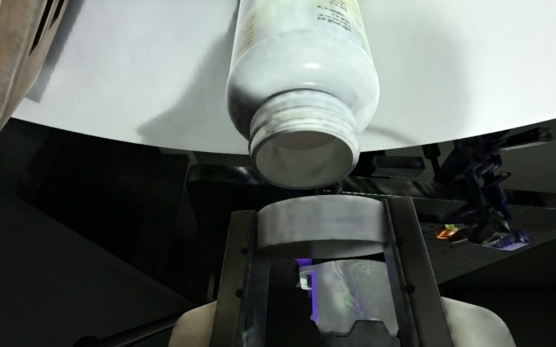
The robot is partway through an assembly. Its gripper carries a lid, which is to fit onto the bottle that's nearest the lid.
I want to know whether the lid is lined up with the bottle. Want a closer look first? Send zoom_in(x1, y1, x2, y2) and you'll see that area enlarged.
zoom_in(220, 70, 440, 290)
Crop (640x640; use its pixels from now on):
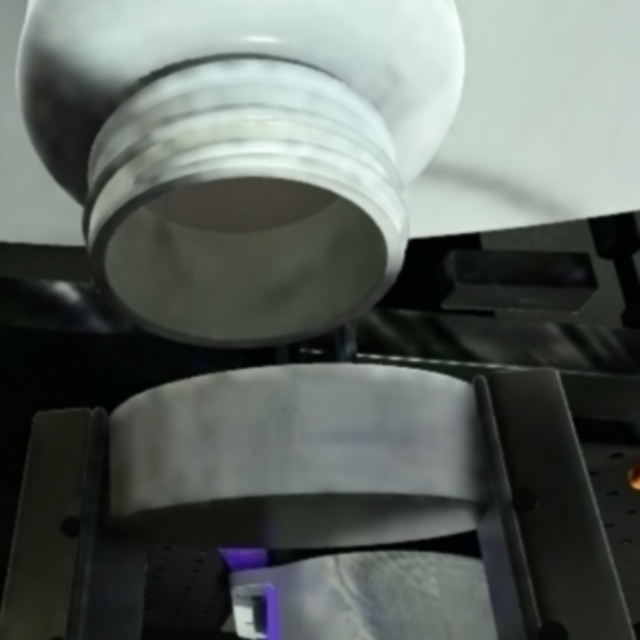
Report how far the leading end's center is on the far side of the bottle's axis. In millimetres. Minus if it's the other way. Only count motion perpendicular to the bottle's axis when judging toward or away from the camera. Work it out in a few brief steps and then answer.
Leading end at [293, 421], bottle at [243, 270]
Gap along the axis ≈ 15.7 mm
Pushed straight on, it lands at [284, 299]
Its miss has a component of 31.6 px to the far side
Scale that way ≈ 4.92 px/mm
Offset = 31.6 / 4.92 = 6.4 mm
Final answer: 6.4
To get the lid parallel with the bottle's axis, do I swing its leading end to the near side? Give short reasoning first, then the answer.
If it were straight, the lid would be seen about 65° from end-on
It's seen about 76° from end-on
Its rear end leans 76 - 65 = 11° to the far side, so its leading end points to the near side
Final answer: No
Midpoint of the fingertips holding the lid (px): [294, 431]
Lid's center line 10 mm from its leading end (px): [300, 515]
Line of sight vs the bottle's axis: 55°
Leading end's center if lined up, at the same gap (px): [249, 395]
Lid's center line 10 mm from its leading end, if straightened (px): [300, 511]
